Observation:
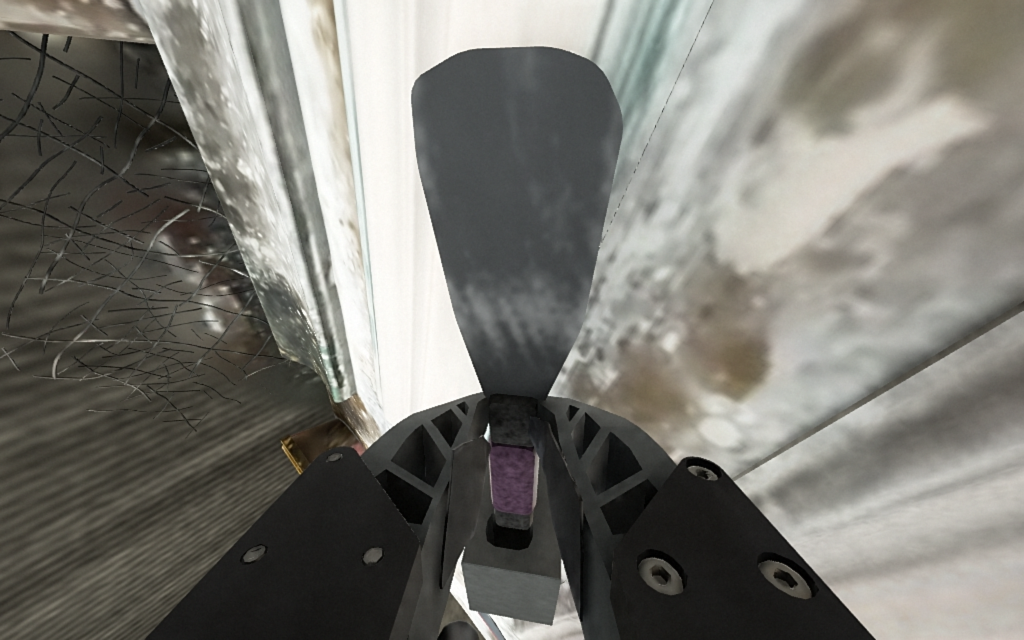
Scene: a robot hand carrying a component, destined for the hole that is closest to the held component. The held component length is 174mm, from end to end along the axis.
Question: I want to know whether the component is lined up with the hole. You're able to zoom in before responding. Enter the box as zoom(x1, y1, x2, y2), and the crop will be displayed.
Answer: zoom(400, 380, 590, 570)
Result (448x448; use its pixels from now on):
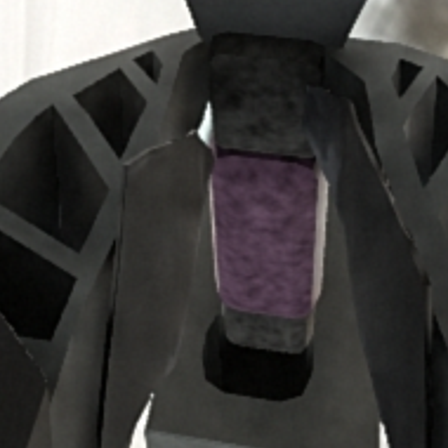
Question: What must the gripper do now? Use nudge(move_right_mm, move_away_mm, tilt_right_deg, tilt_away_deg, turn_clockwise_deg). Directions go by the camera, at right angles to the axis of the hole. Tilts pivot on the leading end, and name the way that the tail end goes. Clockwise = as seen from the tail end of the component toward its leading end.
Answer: nudge(-2.2, -4.4, 0, 0, 0)
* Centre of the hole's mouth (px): (258, 352)
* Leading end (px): (269, 326)
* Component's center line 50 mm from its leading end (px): (269, 171)
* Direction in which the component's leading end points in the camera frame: [0.00, 0.85, 0.53]
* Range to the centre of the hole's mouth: 17.9 cm
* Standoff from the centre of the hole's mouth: 1.0 mm
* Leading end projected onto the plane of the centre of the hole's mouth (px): (269, 329)
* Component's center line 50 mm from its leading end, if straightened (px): (270, 171)
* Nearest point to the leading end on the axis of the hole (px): (258, 349)
